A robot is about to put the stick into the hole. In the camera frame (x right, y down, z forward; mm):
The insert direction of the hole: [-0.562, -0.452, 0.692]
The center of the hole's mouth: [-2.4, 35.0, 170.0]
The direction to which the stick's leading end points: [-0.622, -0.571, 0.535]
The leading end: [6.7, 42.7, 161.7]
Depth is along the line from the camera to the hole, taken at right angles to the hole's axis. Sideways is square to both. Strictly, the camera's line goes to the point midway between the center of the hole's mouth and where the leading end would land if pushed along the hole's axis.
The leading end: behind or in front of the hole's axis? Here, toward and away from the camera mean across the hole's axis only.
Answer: Behind
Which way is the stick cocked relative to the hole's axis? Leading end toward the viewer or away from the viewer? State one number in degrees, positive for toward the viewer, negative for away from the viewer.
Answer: 12
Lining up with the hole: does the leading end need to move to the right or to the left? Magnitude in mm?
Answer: 0 mm
